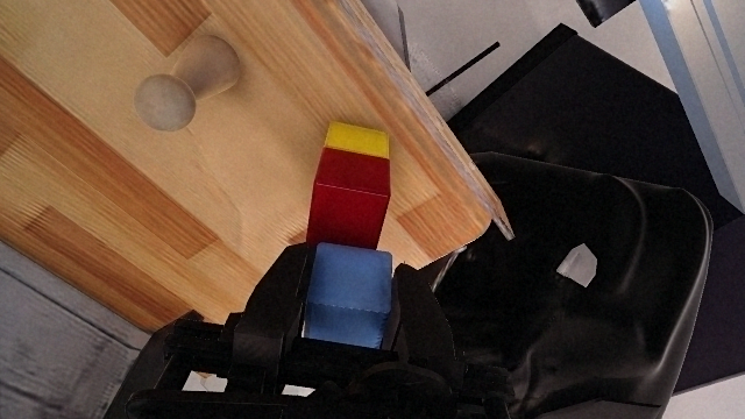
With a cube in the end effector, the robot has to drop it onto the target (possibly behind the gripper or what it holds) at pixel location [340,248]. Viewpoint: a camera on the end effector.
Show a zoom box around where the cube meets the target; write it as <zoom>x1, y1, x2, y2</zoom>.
<zoom>250, 120, 530, 400</zoom>
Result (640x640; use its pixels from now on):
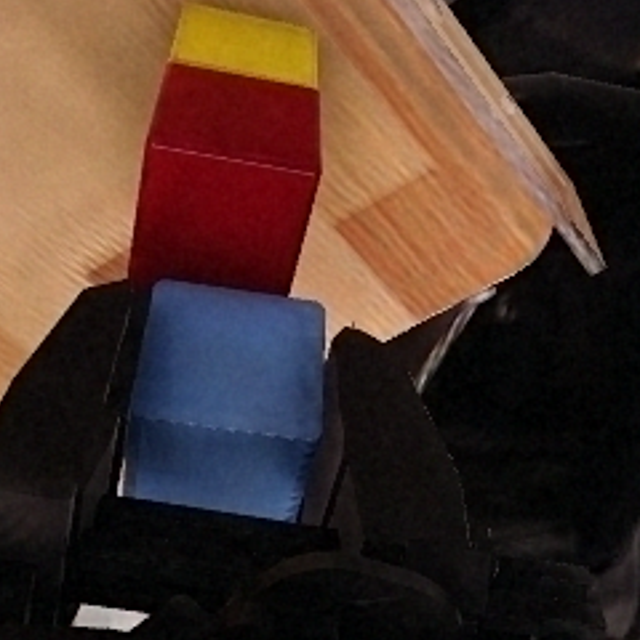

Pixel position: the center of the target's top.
[207, 293]

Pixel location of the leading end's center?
[231, 342]

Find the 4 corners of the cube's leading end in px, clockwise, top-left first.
[156, 277], [325, 301], [298, 399], [146, 378]

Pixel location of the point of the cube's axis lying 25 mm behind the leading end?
[217, 460]

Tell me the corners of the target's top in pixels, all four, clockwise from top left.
[144, 137], [324, 169], [257, 419], [109, 397]

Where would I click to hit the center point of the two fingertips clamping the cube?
[231, 361]

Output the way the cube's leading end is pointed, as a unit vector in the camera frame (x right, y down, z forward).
[0.05, -0.67, 0.74]

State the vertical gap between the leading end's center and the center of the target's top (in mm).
3.9 mm

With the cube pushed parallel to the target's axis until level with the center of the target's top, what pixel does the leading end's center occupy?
[232, 327]

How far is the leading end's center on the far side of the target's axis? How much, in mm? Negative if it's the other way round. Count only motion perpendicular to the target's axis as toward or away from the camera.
7.6

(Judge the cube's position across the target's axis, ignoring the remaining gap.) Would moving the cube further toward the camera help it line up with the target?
Yes

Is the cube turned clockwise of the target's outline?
No.

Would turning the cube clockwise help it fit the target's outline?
Yes.

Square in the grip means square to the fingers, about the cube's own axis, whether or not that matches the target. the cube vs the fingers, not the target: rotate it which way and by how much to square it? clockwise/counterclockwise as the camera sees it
clockwise, 2°

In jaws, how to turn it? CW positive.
+2°

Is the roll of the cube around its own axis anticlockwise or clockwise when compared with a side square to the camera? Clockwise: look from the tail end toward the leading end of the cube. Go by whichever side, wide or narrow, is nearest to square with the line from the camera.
Clockwise

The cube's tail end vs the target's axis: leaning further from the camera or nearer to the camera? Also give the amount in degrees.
Further, 8 degrees

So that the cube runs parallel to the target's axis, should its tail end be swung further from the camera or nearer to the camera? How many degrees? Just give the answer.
Nearer, 8 degrees

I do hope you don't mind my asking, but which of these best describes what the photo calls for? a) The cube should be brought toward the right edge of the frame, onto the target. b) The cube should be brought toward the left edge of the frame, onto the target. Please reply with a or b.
b

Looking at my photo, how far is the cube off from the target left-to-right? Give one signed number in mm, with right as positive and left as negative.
+5.4 mm
